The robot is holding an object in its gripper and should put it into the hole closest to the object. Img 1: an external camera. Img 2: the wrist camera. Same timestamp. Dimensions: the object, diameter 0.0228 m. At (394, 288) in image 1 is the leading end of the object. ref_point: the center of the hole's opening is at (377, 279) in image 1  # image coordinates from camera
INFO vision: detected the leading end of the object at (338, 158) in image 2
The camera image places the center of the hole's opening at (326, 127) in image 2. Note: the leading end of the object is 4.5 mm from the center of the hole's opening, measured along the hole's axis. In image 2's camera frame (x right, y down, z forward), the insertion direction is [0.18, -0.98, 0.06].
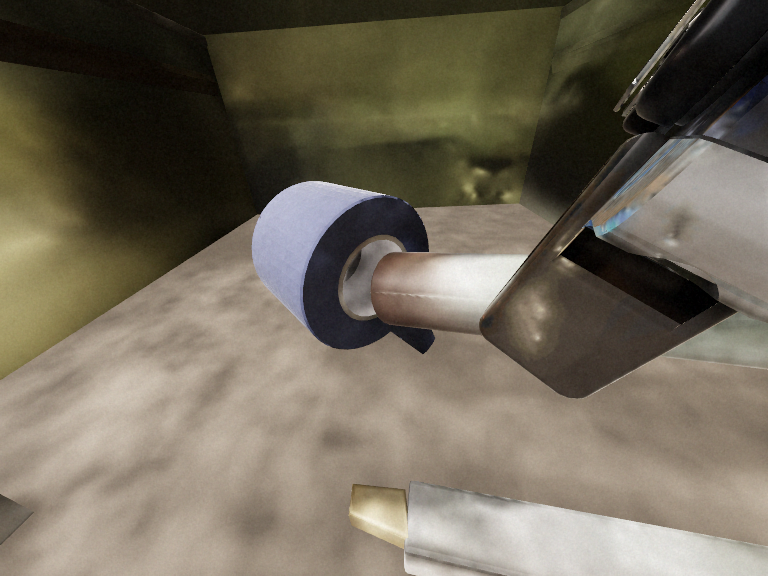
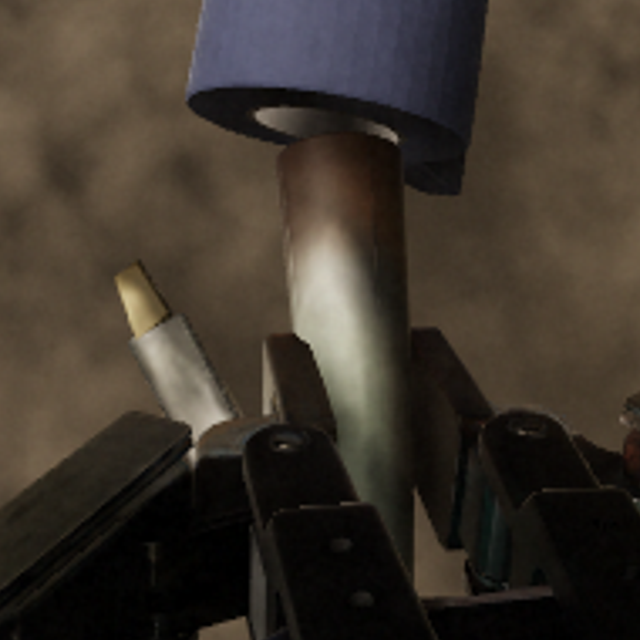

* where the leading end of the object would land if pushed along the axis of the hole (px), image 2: (342, 133)
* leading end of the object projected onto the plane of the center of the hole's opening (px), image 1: (384, 283)
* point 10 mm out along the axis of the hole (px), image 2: (317, 183)
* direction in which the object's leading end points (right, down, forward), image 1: [-0.77, -0.06, 0.64]
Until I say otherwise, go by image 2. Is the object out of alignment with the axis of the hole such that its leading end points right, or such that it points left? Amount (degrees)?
left, 13 degrees
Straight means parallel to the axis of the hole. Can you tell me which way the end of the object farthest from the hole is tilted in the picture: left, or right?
Right
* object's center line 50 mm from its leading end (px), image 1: (600, 304)
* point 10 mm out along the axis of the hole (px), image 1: (399, 291)
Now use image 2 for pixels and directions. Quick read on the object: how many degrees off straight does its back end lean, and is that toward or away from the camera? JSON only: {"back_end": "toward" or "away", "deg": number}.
{"back_end": "toward", "deg": 14}
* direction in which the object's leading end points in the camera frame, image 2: [-0.02, -0.95, 0.32]
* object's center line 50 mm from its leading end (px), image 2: (358, 442)
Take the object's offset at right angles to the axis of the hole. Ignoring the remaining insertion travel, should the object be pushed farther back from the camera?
No.
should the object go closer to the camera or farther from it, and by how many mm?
closer to the camera, 2.7 mm
